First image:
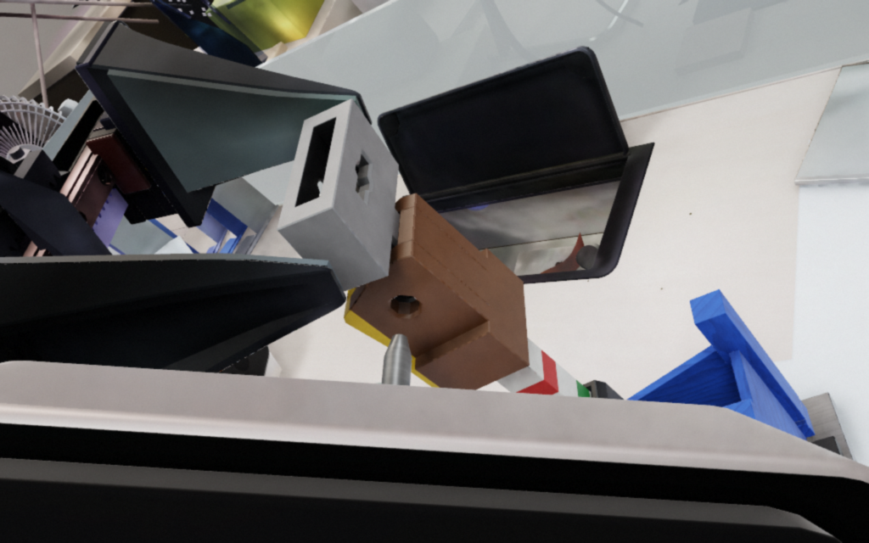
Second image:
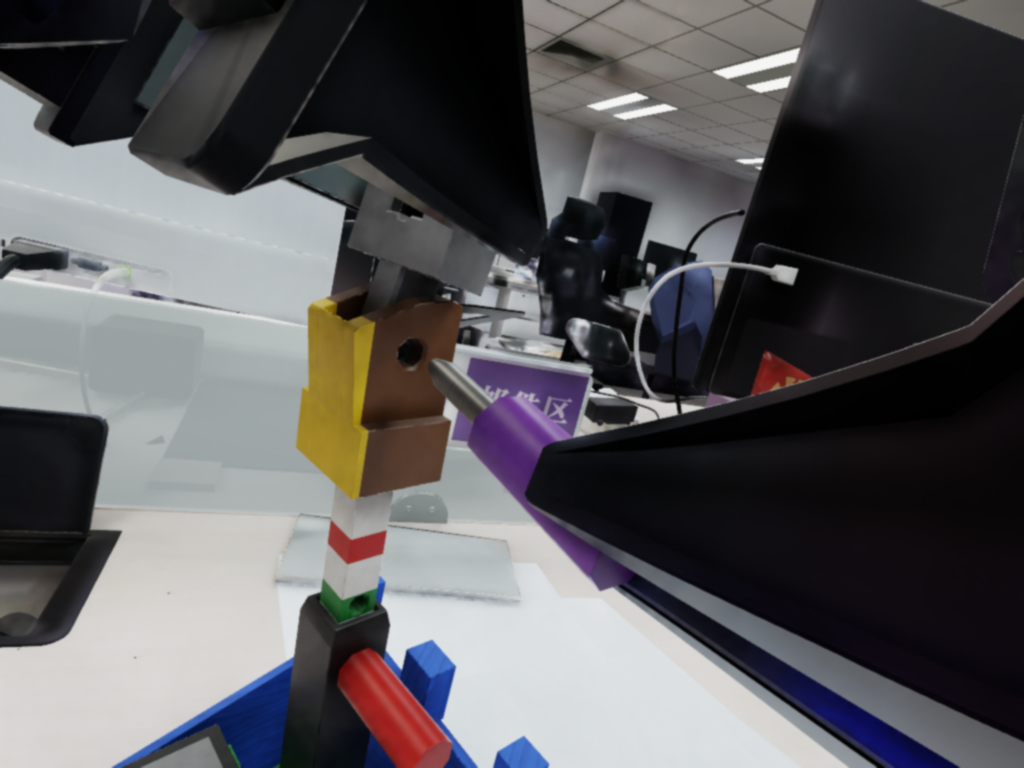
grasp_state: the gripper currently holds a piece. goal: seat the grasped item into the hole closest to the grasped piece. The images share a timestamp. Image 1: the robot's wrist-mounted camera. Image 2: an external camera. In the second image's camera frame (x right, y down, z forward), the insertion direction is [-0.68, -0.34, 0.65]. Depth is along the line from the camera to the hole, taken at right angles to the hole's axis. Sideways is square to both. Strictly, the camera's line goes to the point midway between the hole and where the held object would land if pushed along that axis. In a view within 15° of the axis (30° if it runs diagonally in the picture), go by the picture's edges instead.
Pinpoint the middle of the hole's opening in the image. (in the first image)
[404, 306]

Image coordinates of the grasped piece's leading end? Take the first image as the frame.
[399, 336]

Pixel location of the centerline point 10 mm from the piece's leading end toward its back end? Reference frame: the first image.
[396, 372]

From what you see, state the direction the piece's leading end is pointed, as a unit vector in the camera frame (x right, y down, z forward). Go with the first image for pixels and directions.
[0.05, -0.83, 0.55]

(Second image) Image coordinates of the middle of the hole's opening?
[412, 353]

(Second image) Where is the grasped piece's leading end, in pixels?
[434, 364]

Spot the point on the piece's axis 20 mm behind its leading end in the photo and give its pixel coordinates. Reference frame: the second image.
[476, 404]

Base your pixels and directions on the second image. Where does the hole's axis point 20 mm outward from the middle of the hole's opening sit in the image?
[461, 380]

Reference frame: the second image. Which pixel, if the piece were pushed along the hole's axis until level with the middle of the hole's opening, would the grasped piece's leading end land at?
[410, 352]

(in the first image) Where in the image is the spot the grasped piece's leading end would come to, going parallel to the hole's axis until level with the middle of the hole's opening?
[401, 306]

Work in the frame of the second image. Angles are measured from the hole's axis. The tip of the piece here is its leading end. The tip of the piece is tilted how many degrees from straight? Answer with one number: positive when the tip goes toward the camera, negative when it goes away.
-4°

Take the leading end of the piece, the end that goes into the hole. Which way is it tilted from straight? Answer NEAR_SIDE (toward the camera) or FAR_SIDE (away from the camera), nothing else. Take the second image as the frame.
FAR_SIDE

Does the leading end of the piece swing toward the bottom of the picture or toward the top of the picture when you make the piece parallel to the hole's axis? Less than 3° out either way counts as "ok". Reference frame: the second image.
down

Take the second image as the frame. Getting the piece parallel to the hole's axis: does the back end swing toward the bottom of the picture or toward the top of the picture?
up

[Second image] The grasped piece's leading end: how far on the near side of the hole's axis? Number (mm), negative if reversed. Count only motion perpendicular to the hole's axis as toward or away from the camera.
0.7
